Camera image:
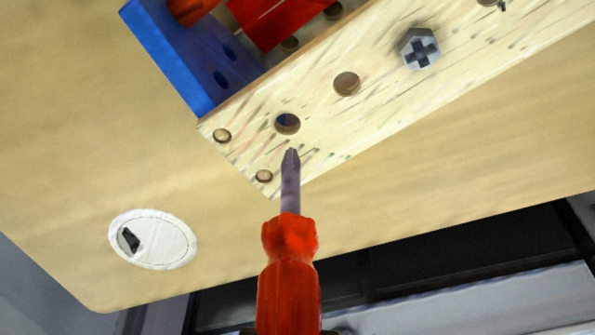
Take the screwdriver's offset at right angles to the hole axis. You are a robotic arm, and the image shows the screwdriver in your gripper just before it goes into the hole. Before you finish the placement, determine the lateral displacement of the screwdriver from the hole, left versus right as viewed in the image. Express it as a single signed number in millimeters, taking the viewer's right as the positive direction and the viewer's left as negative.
+2 mm

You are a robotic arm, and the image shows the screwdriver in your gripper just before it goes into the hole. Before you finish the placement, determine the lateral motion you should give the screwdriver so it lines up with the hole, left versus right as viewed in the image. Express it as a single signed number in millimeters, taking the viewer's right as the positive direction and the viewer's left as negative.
-2 mm

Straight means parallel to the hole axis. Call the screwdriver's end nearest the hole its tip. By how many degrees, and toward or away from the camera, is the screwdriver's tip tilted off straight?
3 degrees, toward the camera.

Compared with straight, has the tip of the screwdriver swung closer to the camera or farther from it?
closer

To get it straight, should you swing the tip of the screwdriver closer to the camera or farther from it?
farther
